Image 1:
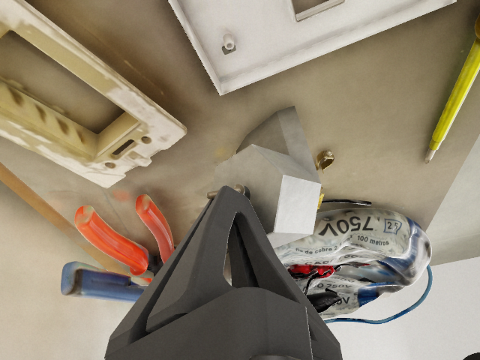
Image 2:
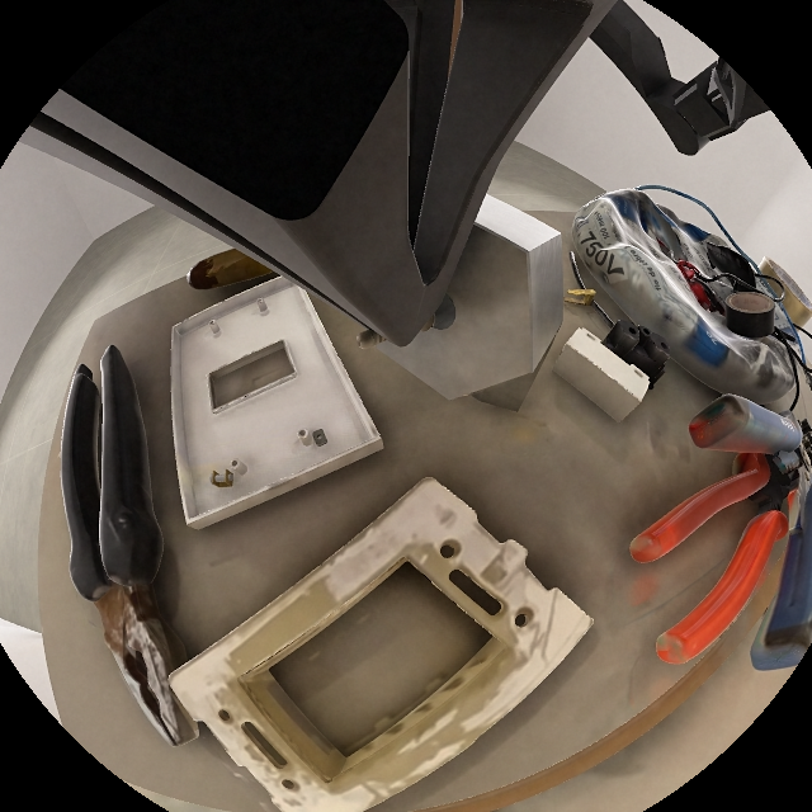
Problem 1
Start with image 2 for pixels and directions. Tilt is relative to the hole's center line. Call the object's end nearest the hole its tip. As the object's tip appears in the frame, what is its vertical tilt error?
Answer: Tip tilted down
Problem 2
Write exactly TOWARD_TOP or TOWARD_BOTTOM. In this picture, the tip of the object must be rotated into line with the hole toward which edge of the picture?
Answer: TOWARD_TOP
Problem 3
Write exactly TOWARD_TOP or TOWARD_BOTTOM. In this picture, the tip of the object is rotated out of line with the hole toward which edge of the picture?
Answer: TOWARD_BOTTOM
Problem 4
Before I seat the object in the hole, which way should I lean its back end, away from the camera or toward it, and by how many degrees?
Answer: Away from the camera, by 12 degrees.
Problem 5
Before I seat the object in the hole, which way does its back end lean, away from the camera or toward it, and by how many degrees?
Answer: Toward the camera, by 12 degrees.
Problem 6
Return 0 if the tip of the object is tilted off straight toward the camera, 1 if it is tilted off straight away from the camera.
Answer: 1
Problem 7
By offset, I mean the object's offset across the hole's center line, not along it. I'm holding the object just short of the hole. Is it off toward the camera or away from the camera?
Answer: It's off away from the camera.
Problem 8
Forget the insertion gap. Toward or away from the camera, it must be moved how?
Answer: Toward the camera
